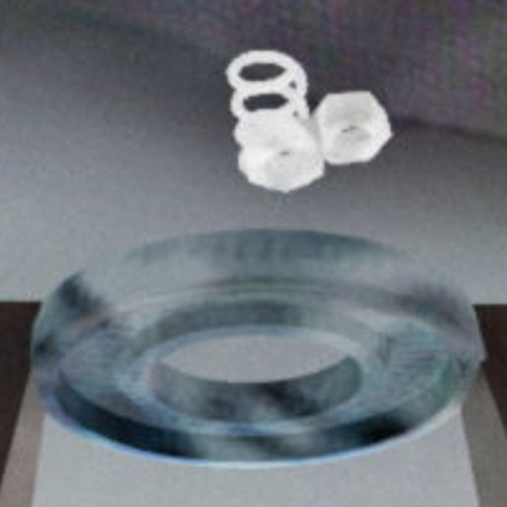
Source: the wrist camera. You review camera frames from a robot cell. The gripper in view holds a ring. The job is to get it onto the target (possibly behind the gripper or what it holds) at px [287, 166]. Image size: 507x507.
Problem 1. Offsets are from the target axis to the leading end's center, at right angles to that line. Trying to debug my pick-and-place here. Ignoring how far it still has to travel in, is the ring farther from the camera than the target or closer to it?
Farther
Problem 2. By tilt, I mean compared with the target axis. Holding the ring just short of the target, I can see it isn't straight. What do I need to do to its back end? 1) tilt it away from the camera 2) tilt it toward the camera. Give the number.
2
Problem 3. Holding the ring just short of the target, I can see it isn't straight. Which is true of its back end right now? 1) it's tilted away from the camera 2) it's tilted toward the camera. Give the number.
1
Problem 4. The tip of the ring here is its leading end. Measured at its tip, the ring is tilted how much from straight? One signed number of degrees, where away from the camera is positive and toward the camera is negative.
-8°
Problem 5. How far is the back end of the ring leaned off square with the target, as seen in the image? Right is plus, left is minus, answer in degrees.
-4°
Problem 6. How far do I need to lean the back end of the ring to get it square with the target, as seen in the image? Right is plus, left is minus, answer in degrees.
4°
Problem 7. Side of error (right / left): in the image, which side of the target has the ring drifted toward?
Left
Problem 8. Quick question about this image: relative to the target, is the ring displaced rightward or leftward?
It's displaced leftward.
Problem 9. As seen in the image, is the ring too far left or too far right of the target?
Too far left
